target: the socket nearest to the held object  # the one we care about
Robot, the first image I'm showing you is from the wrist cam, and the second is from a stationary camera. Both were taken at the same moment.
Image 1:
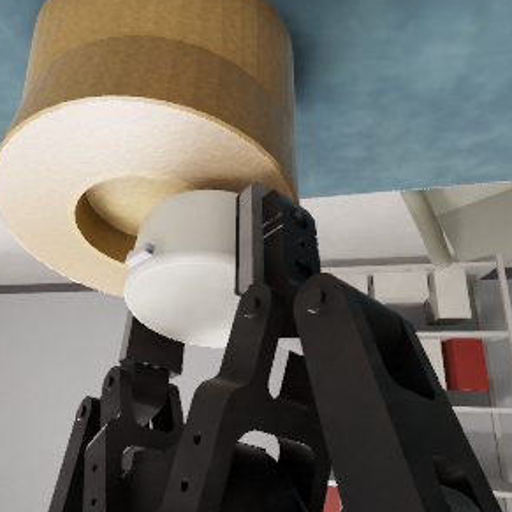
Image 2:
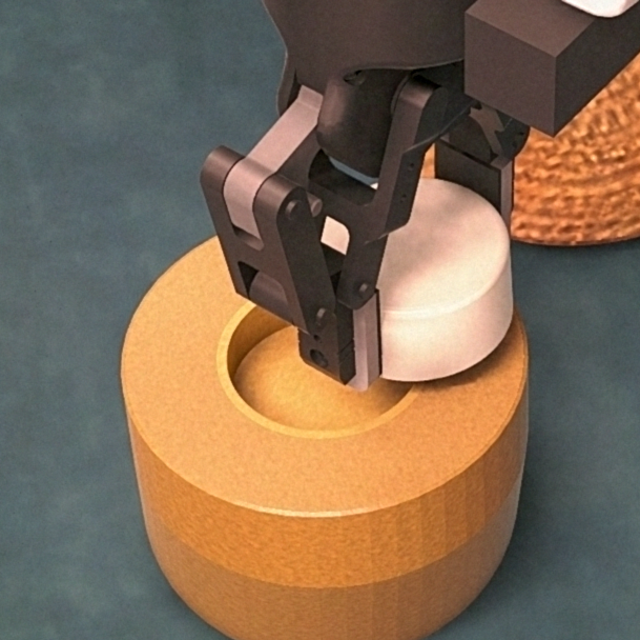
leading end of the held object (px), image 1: (215, 245)
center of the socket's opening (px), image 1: (148, 229)
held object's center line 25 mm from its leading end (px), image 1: (208, 305)
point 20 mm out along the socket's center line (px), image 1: (139, 272)
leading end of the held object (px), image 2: (416, 310)
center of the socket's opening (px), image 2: (324, 354)
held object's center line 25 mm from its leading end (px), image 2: (410, 247)
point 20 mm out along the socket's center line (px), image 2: (320, 307)
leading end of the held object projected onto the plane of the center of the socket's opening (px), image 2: (417, 335)
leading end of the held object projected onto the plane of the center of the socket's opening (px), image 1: (217, 222)
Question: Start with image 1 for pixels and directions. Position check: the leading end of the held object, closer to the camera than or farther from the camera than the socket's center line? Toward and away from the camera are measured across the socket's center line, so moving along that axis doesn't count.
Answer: closer
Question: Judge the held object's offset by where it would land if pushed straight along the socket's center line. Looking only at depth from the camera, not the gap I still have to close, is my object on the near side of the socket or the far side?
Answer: It's on the near side.
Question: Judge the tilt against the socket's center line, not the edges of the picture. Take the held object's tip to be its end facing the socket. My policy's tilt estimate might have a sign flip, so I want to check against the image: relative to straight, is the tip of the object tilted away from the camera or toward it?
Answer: The tip is tilted away from the camera.
